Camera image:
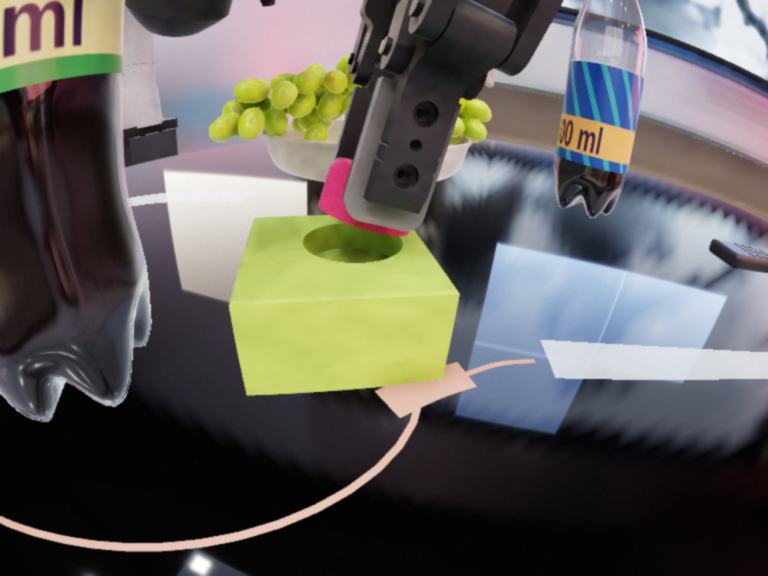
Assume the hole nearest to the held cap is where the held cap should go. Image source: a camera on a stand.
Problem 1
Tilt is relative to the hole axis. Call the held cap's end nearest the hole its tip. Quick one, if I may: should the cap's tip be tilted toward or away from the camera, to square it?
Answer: Away
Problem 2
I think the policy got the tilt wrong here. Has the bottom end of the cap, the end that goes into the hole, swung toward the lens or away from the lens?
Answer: toward
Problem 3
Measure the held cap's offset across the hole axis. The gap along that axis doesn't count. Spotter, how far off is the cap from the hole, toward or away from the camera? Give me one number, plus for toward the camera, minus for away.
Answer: -4 mm
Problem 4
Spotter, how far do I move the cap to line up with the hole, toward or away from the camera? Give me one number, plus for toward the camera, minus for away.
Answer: +4 mm
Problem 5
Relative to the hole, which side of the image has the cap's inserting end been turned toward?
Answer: Left
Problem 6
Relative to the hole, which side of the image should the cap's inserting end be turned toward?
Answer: Right
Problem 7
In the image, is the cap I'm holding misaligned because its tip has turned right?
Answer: No
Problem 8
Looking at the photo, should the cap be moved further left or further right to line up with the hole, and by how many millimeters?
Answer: Further left, 3 mm
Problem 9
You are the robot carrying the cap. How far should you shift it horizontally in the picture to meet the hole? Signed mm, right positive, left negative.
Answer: -3 mm
